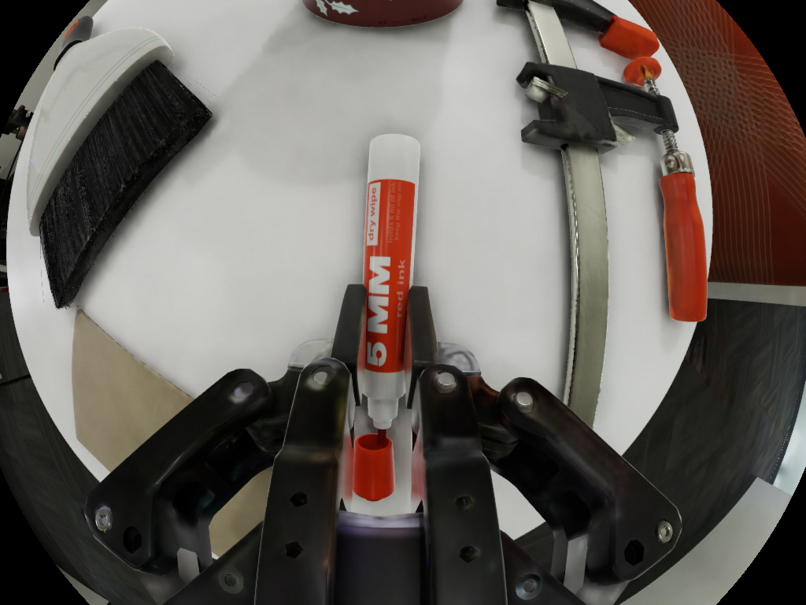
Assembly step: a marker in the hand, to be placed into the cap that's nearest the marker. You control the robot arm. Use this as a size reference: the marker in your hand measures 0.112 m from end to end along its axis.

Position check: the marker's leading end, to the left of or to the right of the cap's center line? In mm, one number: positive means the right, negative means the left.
+3.2
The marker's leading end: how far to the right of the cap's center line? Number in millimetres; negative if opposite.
+3.2
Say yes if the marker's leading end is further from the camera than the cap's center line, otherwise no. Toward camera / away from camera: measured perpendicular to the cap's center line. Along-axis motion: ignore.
yes
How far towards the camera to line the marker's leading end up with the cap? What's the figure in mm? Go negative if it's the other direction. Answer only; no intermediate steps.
+2.0
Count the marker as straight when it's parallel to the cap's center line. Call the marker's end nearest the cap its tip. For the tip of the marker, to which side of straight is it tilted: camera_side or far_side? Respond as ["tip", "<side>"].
["tip", "far_side"]
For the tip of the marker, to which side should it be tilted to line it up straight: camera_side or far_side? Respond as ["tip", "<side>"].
["tip", "camera_side"]
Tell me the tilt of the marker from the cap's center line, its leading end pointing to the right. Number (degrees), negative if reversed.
0
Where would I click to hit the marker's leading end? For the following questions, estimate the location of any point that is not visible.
(381, 438)
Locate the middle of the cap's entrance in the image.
(373, 441)
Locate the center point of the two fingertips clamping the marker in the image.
(386, 307)
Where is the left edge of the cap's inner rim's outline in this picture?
(358, 441)
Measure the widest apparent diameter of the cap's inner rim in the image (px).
31 px
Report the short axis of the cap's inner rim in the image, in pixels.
15 px
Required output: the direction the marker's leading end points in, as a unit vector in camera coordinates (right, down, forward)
[-0.05, 0.99, 0.11]
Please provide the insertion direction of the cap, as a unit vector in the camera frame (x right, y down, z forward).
[-0.04, 1.00, 0.08]
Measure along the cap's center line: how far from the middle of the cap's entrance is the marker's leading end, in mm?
0.6 mm
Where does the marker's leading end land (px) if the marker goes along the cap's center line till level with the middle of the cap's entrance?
(381, 439)
